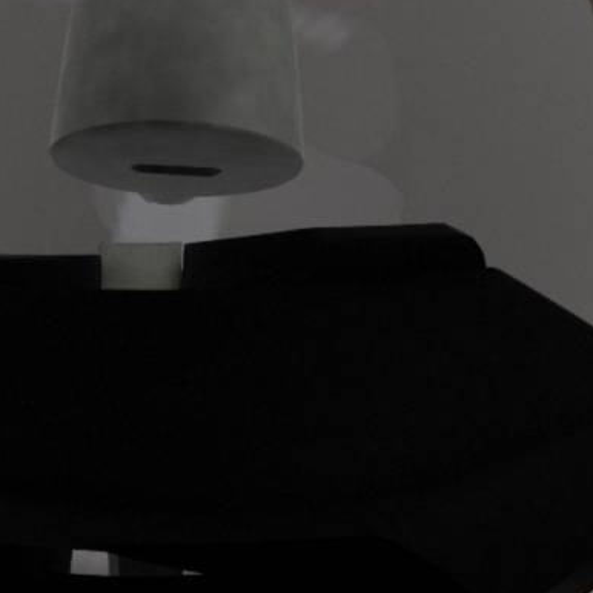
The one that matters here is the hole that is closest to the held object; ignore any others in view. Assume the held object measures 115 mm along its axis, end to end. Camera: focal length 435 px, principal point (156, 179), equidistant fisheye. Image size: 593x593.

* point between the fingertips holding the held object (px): (142, 274)
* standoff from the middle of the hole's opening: 2.04 cm
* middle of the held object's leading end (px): (140, 241)

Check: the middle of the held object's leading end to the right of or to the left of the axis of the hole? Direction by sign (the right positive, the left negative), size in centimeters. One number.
-0.86

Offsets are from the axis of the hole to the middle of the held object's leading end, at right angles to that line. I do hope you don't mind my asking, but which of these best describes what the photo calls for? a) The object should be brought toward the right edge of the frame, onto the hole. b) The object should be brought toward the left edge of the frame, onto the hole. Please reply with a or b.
a
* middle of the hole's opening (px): (176, 170)

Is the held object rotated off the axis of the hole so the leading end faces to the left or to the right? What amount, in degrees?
4° left

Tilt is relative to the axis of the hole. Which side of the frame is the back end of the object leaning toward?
Right

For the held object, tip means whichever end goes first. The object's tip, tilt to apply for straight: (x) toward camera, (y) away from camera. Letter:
x

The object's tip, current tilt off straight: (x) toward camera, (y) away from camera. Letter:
y
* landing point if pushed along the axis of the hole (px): (145, 168)

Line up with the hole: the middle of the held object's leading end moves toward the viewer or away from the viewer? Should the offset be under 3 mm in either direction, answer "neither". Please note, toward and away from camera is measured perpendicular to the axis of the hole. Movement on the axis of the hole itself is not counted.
neither
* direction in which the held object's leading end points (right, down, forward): [-0.02, -0.89, 0.45]
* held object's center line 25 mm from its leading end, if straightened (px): (134, 334)
